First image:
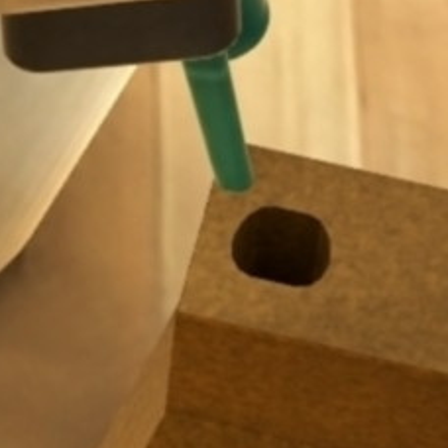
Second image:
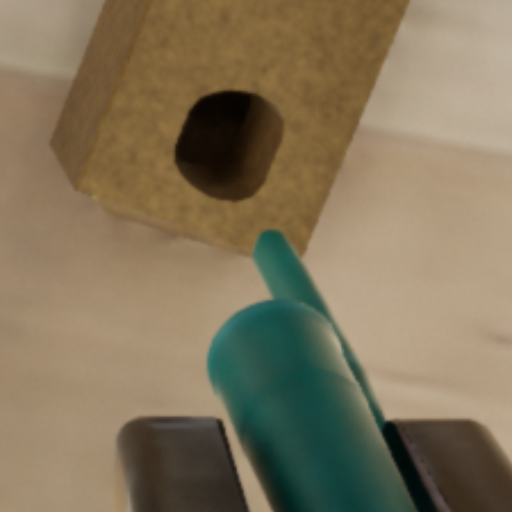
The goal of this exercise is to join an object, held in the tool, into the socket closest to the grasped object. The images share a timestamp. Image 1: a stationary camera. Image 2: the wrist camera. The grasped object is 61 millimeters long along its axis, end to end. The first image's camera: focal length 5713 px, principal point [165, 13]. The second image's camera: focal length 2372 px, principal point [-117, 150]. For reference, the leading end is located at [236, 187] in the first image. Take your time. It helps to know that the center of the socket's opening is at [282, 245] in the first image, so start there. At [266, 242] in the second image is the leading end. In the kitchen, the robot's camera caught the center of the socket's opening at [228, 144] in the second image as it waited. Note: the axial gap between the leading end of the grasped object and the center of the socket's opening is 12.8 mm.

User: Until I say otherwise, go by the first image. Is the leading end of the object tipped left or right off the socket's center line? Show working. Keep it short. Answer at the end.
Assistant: Leading end at [236, 187]
20 mm back along its center line: [211, 78]
If it were straight, that would be at [250, 71]
The difference has a component of 37.8 px left
At about 10.59 px/mm, that's 37.8 / 10.59 = 3.6 mm
Its tail end leans asin(3.6 / 20) = 10° that way, so its leading end points right
Answer: Right
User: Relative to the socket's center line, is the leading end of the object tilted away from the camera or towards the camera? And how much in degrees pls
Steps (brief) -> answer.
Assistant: Leading end at [236, 187]
20 mm back along its center line: [211, 78]
If it were straight, that would be at [250, 71]
The difference has a component of 9.6 px towards the camera
At about 8.74 px/mm, that's 9.6 / 8.74 = 1.1 mm
Its tail end leans asin(1.1 / 20) = 3° that way, so its leading end points away from the camera
Answer: 3° away
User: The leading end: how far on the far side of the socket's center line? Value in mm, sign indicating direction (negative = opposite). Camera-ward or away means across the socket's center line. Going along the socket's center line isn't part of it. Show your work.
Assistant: The first image: leading end at [236, 187], socket at [282, 245]
The second image: leading end at [266, 242], socket at [228, 144]
Let g be the gap along the axis, d the offset away from the first image's camera, and s the offset to the right in the first image
s ≈ -5.2 mm
In the first image it looks 5.1 mm out along the axis: 0.54 g + 0.84 d + 0.01 s = 5.1
In the second image it looks 8.2 mm out along the axis: 0.29 g - 0.79 d - 0.54 s = 8.2
Solving: g = 12.8 mm, d = -2.1 mm
Answer: -2.1
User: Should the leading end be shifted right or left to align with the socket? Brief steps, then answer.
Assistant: Leading end at [236, 187], socket at [282, 245]
Gap along the axis ≈ 12.8 mm
Pushed straight in, it lands at [228, 257]
Its miss has a component of 52.5 px left
Scale that way ≈ 10.08 px/mm
Offset = 52.5 / 10.08 = 5.2 mm
Answer: Right
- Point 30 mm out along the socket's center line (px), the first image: [304, 76]
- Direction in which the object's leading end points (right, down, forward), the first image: [0.13, 0.54, 0.83]
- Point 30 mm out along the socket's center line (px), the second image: [305, 230]
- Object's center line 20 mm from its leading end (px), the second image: [322, 357]
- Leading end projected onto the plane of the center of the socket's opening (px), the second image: [236, 205]
